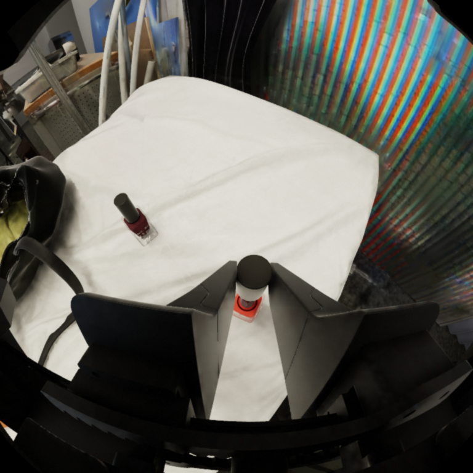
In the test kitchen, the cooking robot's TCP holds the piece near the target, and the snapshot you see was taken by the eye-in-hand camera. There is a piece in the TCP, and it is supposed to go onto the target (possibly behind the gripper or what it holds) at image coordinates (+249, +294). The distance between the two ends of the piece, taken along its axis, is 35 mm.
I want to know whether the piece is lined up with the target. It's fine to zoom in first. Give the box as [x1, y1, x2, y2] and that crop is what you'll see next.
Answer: [200, 240, 300, 340]
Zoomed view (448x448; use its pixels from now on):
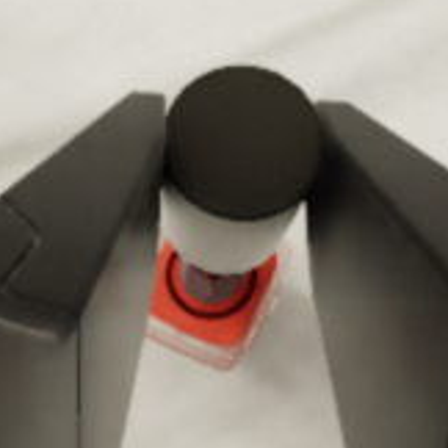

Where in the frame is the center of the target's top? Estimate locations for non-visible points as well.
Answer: (219, 243)

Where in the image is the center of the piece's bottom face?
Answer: (225, 214)

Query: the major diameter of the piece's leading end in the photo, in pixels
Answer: 123

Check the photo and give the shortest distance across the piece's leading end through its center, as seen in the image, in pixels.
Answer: 118

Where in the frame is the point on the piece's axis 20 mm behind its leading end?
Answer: (234, 176)

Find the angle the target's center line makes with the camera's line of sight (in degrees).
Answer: 11.9

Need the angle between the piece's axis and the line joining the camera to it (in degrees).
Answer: 13.1

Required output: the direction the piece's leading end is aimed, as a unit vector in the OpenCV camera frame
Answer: [0.01, 0.45, 0.89]

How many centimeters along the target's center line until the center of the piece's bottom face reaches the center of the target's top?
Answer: Unclear when looking along the axis: about 2.70 to 4.40 cm. A look from the side would help.

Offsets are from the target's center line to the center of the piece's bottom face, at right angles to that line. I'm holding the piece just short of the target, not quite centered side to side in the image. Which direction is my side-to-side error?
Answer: Leftward.

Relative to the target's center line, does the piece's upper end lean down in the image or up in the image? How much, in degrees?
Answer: 0.5° down

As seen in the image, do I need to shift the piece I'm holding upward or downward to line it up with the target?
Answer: upward

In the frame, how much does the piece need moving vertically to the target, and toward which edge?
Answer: 2.2 mm, toward the top edge
